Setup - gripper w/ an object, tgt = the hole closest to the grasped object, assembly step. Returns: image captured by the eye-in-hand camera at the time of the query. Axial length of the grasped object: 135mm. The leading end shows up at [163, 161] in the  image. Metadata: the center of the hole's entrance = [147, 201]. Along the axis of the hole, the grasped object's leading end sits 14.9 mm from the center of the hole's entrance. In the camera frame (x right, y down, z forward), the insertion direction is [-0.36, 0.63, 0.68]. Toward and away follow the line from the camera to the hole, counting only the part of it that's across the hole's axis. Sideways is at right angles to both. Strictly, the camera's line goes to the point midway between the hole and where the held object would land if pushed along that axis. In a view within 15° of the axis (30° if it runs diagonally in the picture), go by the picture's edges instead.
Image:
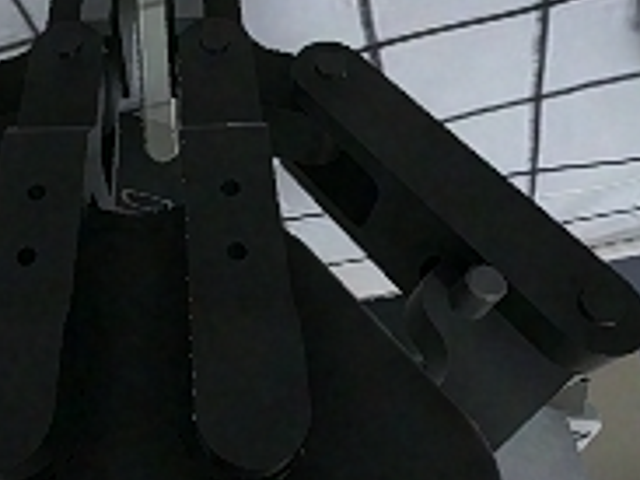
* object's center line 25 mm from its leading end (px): [159, 93]
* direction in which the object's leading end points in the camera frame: [0.03, 0.74, 0.67]
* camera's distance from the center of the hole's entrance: 19.4 cm
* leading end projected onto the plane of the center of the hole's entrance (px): [147, 191]

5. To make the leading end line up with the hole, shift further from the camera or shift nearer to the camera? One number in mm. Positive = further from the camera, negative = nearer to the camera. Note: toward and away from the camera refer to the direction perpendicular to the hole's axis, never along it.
-3.6

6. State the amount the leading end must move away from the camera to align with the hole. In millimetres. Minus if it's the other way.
-3.6

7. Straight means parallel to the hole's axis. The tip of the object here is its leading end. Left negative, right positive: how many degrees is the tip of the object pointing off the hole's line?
23°

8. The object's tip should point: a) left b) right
a

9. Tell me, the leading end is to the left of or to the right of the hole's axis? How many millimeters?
1.6 mm left
